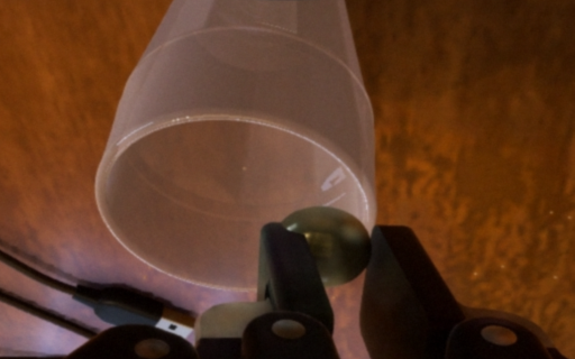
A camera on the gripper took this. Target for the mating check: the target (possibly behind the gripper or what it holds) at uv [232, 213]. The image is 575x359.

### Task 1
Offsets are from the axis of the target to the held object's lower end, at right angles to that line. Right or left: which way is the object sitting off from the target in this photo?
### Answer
right

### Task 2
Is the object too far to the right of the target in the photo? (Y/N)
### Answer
Y

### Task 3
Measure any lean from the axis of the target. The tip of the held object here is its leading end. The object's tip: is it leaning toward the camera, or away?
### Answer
away

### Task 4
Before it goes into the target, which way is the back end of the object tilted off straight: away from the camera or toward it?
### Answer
The back end is tilted 6.4° toward the camera.

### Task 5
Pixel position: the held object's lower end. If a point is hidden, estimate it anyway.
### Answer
(322, 233)

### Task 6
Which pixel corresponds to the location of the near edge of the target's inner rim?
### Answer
(236, 122)

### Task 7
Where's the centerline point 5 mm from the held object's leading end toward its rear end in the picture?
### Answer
(320, 254)

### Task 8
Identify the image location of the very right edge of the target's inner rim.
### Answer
(363, 227)

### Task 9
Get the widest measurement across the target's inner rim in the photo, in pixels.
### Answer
261 px

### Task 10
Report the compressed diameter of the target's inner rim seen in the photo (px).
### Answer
163 px

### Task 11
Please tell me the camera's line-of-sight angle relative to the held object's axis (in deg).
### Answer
45.5°

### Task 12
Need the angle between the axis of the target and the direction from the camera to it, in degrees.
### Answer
51.3°

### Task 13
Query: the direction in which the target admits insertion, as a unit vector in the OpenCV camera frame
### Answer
[0.17, -0.79, 0.59]

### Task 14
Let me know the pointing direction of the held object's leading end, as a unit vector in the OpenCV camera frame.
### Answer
[0.18, -0.72, 0.67]

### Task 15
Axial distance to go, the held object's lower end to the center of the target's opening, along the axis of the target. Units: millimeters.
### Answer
2.6 mm

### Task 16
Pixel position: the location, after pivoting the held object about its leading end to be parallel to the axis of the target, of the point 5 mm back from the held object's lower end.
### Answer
(320, 256)
